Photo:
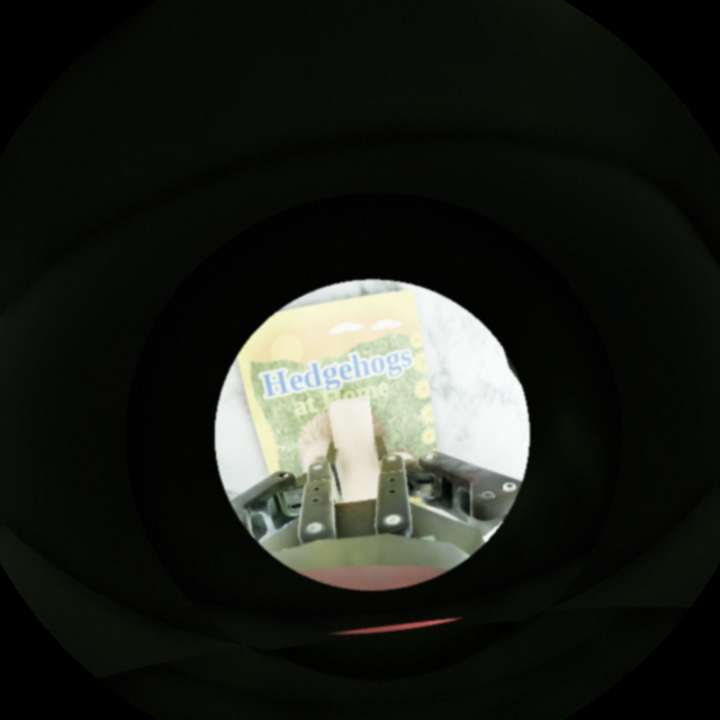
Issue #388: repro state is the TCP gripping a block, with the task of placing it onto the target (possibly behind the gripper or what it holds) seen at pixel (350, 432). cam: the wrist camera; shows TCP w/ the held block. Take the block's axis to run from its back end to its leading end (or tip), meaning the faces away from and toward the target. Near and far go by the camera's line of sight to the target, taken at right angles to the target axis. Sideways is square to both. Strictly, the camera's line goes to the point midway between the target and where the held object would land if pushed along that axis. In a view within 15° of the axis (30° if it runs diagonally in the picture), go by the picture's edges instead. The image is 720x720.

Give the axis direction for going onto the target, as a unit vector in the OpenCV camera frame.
[-0.22, -0.08, 0.97]
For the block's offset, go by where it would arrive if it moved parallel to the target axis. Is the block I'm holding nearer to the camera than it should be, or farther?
It's farther than it should be.
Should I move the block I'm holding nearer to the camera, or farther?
I should move it nearer.
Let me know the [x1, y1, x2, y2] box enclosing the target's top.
[230, 288, 442, 547]
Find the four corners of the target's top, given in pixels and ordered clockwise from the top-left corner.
[230, 321], [413, 288], [442, 504], [297, 547]
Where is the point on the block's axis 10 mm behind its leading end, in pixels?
[357, 457]
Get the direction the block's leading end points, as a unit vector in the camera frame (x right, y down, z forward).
[-0.01, -0.09, 1.00]
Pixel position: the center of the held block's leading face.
[357, 451]
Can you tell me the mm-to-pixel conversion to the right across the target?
1.4
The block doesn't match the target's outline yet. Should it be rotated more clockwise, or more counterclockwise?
It should be rotated more counterclockwise.
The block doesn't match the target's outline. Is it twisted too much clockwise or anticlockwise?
clockwise
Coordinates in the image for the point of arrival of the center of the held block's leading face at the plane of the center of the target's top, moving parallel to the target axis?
[352, 443]
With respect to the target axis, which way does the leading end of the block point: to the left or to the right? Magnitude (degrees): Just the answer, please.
11° right
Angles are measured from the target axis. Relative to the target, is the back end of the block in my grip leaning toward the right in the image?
No
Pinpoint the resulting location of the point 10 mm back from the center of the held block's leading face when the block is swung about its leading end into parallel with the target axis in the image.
[360, 457]
